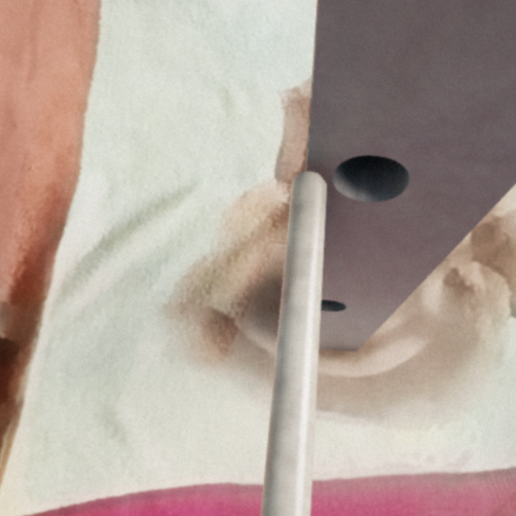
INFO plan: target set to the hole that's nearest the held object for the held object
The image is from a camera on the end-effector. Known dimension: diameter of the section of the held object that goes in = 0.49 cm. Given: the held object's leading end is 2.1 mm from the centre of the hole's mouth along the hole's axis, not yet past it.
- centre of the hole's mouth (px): (370, 180)
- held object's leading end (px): (309, 179)
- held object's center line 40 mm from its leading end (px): (286, 498)
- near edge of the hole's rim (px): (375, 155)
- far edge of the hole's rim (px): (366, 201)
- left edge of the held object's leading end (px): (292, 178)
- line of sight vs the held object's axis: 57 degrees
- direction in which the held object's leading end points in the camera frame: [0.06, -0.98, 0.21]
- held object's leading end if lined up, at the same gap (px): (369, 194)

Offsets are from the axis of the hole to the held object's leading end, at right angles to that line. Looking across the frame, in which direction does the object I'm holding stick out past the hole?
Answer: To the left.

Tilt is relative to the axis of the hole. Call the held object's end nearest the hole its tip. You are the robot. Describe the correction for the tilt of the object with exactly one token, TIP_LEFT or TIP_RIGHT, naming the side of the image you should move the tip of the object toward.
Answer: TIP_RIGHT

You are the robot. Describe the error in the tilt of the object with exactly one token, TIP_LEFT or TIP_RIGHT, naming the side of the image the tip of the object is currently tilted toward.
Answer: TIP_LEFT

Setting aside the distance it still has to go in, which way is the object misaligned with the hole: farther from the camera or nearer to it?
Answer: Nearer

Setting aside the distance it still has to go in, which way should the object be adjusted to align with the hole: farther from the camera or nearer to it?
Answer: Farther
